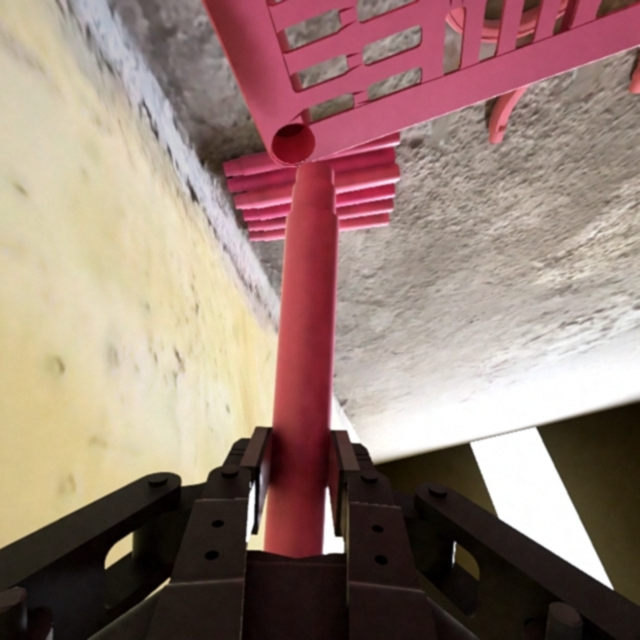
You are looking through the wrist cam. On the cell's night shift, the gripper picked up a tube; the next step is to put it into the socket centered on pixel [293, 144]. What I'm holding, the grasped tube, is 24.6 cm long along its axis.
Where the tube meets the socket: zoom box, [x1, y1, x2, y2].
[210, 80, 440, 310]
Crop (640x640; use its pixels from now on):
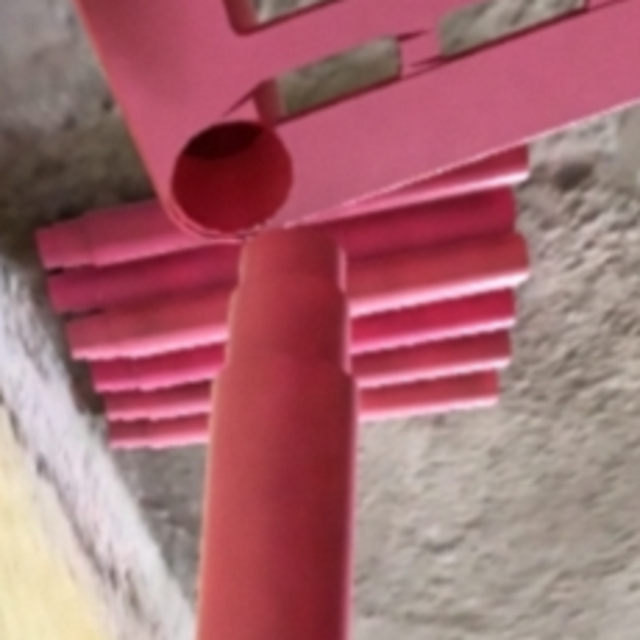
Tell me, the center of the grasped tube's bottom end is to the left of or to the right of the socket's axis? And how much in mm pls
right, 6.5 mm
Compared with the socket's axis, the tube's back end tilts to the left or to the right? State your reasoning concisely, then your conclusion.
Leading end at [293, 258]
50 mm back along its center line: [278, 535]
If it were straight, that would be at [356, 480]
The difference has a component of 91.7 px to the left
At about 6.42 px/mm, that's 91.7 / 6.42 = 14.3 mm
Its back end leans asin(14.3 / 50) = 17° that way, so its leading end points to the right
=> left
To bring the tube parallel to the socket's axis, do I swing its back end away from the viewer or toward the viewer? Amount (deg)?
toward, 16 degrees
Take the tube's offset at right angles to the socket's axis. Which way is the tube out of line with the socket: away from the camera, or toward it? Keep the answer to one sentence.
It is out of line away from the camera.
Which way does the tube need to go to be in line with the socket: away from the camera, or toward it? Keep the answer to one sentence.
It needs to go toward the camera.
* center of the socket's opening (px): [232, 179]
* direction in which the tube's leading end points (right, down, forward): [0.05, -0.98, 0.20]
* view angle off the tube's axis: 57 degrees
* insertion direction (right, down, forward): [-0.19, -0.85, 0.48]
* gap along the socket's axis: 14.9 mm
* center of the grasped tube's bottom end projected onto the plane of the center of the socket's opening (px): [277, 204]
